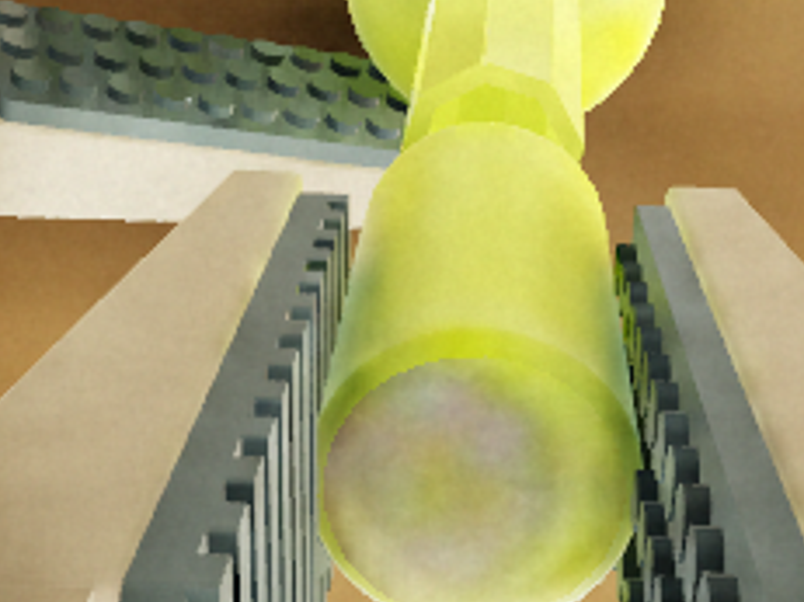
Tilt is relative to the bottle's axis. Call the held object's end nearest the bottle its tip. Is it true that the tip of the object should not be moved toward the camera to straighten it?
No
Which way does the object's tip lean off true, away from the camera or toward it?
Away
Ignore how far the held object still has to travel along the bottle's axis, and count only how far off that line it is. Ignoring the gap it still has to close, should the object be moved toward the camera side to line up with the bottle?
Yes
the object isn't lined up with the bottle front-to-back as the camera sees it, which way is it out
back, away from the camera
